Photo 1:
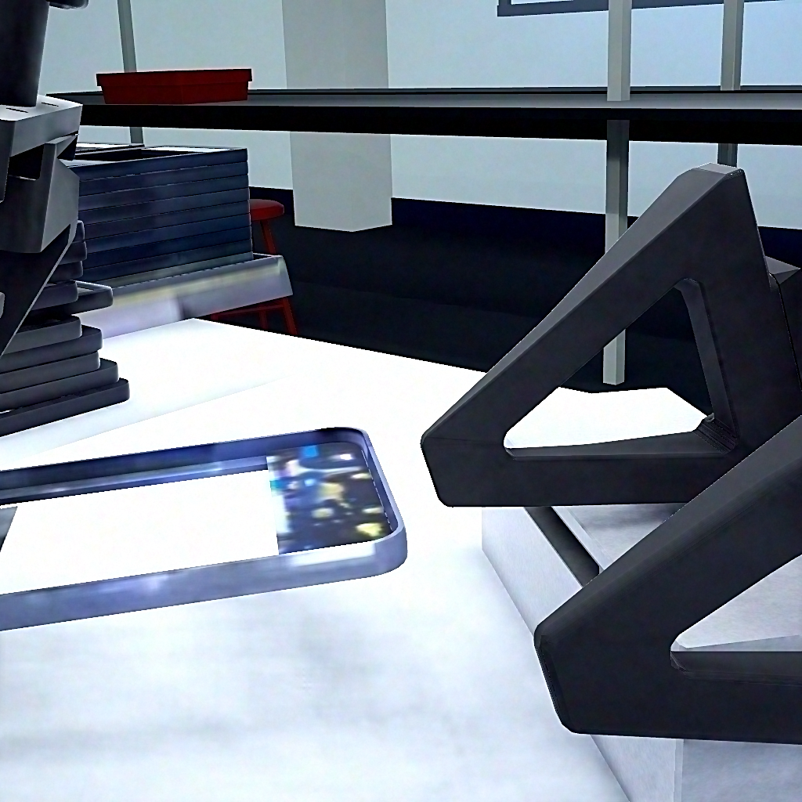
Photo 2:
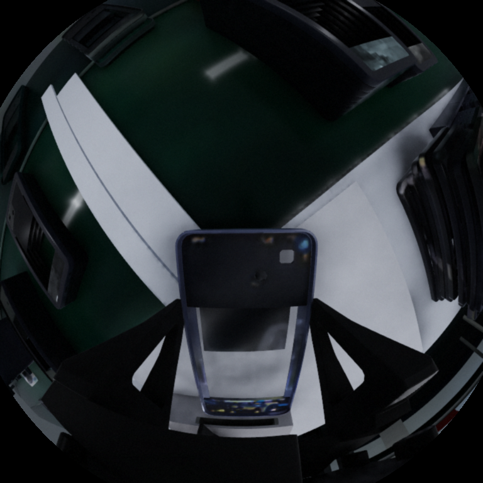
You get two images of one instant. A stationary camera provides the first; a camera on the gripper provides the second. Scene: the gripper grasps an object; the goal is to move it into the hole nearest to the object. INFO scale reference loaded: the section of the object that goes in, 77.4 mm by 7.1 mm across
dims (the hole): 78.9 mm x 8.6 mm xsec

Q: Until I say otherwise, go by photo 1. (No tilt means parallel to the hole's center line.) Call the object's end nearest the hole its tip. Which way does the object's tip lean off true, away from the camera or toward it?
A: Toward
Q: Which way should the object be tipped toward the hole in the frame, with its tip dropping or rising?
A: dropping
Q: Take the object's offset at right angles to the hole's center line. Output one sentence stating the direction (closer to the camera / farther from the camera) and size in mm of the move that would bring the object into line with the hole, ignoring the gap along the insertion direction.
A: Move it 8.5 mm closer to the camera.
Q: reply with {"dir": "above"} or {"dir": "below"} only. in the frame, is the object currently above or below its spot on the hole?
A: {"dir": "above"}
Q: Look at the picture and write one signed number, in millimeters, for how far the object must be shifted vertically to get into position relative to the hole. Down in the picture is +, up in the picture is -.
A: +8.7 mm
